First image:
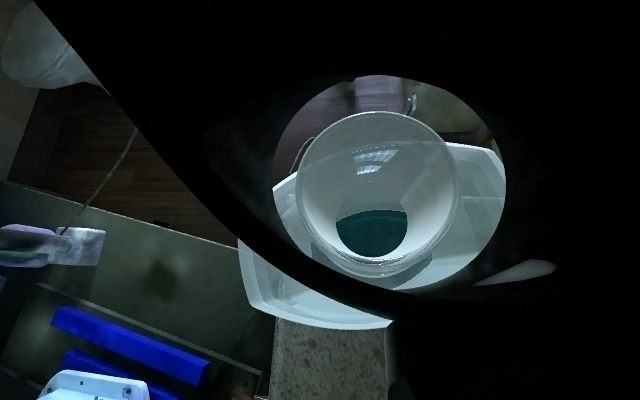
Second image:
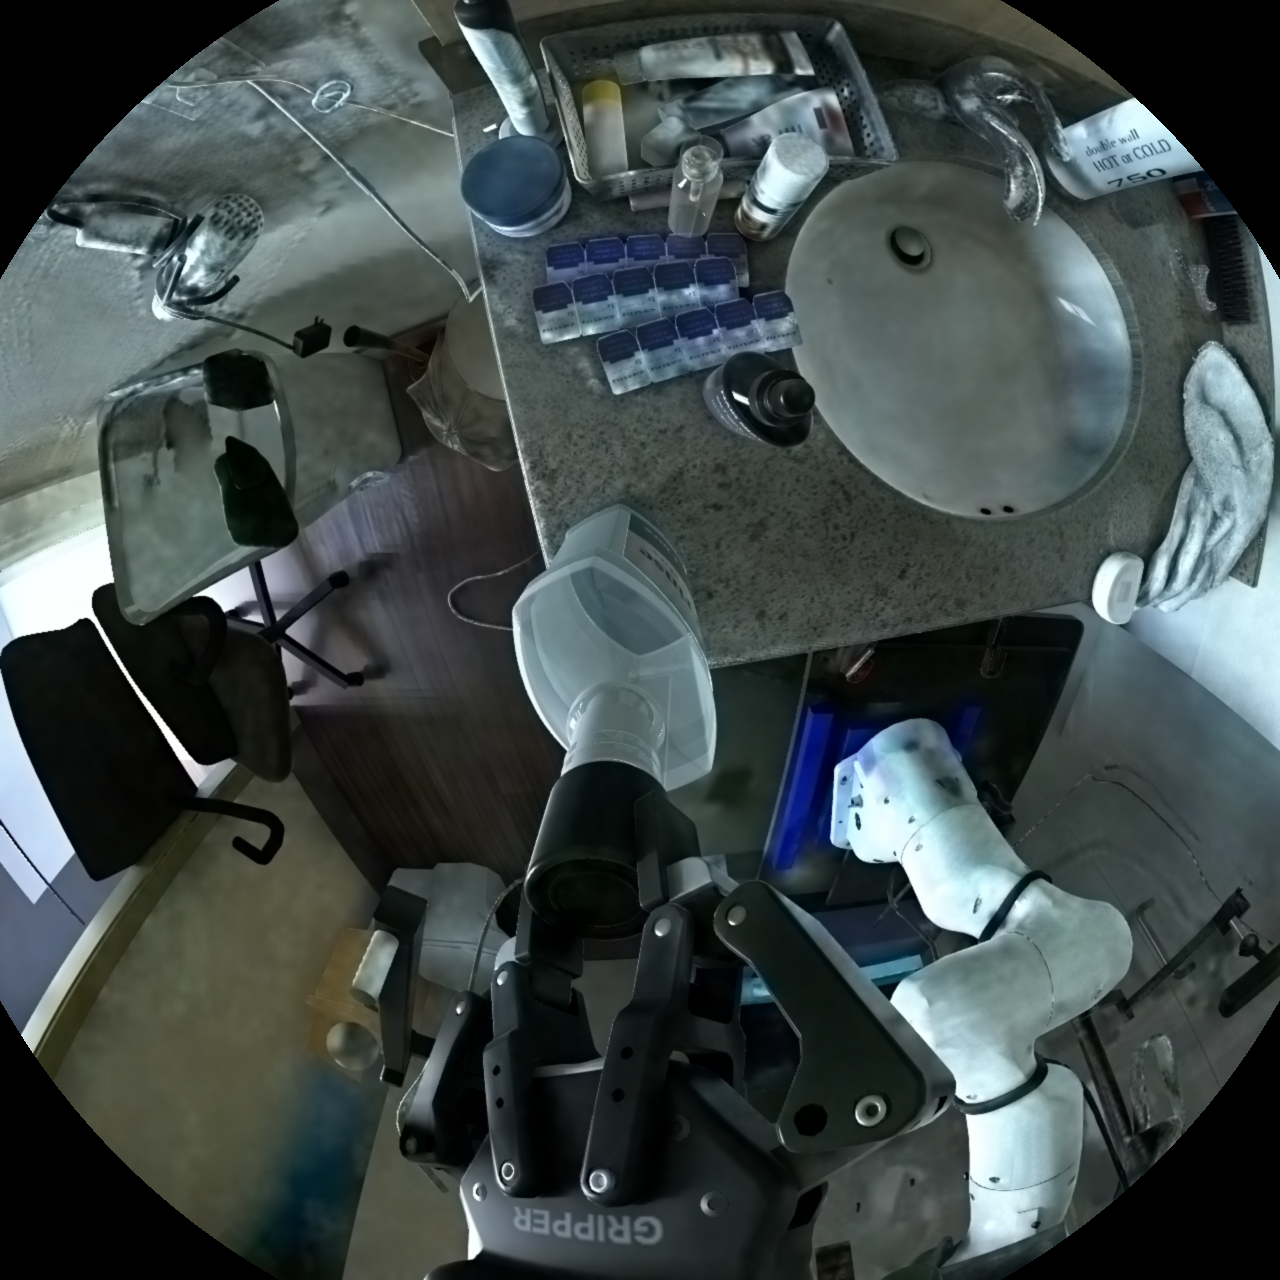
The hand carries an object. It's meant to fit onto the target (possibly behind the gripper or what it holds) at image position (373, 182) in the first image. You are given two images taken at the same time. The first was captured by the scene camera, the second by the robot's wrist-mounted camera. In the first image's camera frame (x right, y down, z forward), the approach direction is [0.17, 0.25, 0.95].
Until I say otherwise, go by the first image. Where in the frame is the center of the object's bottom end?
(382, 171)
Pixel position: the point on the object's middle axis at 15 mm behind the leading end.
(398, 125)
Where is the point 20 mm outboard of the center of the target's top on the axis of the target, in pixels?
(376, 136)
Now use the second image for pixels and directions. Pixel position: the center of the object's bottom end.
(609, 809)
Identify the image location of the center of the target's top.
(609, 793)
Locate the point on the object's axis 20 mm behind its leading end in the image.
(603, 850)
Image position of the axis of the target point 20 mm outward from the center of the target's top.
(605, 835)
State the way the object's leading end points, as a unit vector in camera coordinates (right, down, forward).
[0.04, -0.37, 0.93]
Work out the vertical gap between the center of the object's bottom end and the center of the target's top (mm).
9.3
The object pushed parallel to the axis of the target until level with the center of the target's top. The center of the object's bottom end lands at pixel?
(611, 790)
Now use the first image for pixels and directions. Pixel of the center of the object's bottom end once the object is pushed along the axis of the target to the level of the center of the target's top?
(380, 186)
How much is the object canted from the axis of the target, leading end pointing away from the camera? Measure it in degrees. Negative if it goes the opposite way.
-1
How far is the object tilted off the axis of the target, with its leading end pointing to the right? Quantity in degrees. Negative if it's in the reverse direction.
-4
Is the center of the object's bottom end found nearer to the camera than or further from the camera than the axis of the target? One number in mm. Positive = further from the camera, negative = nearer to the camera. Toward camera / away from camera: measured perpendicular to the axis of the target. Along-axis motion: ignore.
-0.8
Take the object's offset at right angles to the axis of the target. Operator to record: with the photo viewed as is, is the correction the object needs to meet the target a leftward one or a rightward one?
Leftward
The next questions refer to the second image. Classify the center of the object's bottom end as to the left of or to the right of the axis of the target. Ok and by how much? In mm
0.5 mm right
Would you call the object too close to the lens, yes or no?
Yes
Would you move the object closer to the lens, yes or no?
No
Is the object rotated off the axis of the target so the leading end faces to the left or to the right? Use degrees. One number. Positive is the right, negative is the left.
2
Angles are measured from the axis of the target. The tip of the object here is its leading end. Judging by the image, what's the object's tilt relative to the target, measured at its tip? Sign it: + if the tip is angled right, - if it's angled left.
2°
